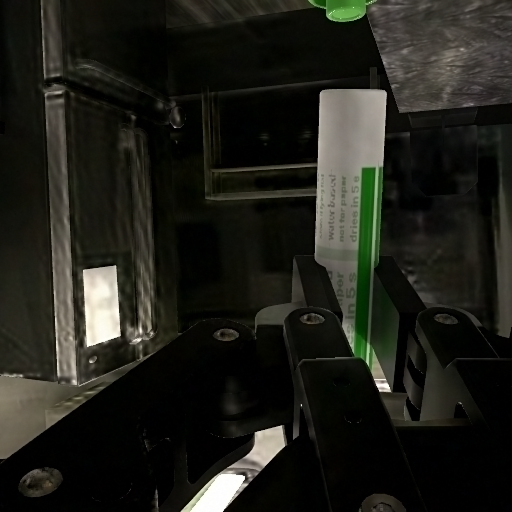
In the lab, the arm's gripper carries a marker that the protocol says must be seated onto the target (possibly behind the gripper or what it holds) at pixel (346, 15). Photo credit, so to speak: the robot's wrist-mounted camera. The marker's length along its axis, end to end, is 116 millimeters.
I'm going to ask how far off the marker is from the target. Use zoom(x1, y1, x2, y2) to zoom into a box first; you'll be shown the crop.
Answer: zoom(240, 0, 480, 240)
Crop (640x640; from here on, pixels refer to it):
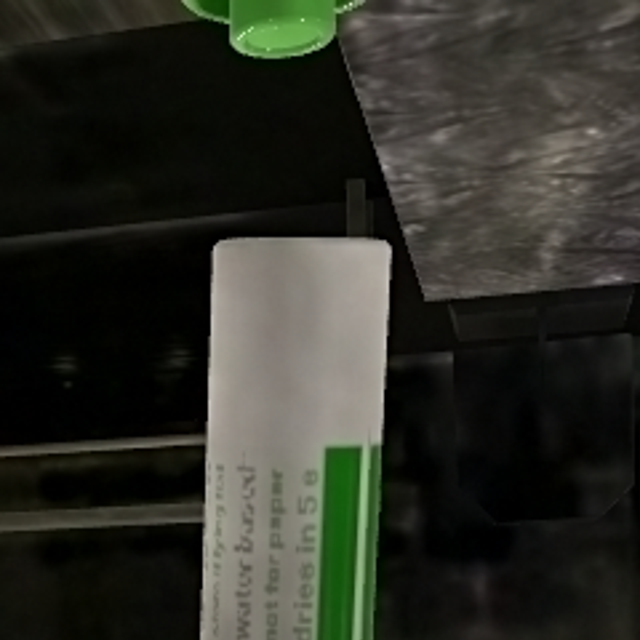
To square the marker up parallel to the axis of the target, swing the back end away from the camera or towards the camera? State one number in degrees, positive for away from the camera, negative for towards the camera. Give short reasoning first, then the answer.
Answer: If it were straight, the marker would be seen about 77° from end-on
It's seen about 87° from end-on
Its back end leans 87 - 77 = 10° away from the camera, so its leading end points towards the camera
Answer: -10
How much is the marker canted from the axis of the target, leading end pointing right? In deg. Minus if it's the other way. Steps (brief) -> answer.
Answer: Leading end at (301, 240)
30 mm back along its center line: (289, 550)
If it were straight, that would be at (310, 553)
The difference has a component of 20.9 px left
At about 10.28 px/mm, that's 20.9 / 10.28 = 2.0 mm
Its back end leans asin(2.0 / 30) = 4° that way, so its leading end points right
Answer: 4
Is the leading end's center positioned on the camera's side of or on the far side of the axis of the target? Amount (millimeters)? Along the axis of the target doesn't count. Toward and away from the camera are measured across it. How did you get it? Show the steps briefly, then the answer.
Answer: Leading end at (301, 240), target at (282, 41)
Gap along the axis ≈ 16.8 mm
Pushed straight on, it lands at (296, 63)
Its miss has a component of 23.1 px away from the camera
Scale that way ≈ 3.69 px/mm
Offset = 23.1 / 3.69 = 6.3 mm
Answer: far side, 6.3 mm
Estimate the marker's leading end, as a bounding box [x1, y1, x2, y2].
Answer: [213, 236, 391, 244]
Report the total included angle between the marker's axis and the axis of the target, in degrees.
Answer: 11°
